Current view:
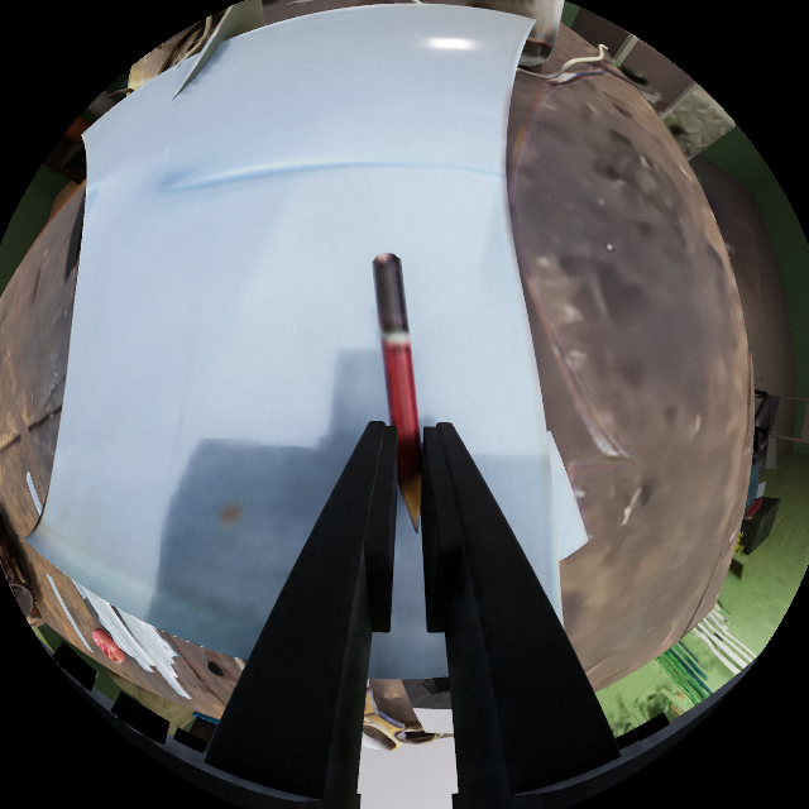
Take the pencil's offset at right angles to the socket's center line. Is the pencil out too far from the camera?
No
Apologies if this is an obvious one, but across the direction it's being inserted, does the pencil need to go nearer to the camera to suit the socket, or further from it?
further
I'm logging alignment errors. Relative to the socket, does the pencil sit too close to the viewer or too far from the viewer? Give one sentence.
It sits too close to the viewer.
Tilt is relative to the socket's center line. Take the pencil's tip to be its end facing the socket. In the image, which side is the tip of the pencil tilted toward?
Left
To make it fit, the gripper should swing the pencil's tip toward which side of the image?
Right
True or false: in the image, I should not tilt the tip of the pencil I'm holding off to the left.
True
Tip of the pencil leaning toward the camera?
No
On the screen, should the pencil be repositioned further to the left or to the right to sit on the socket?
It should be repositioned further to the left.
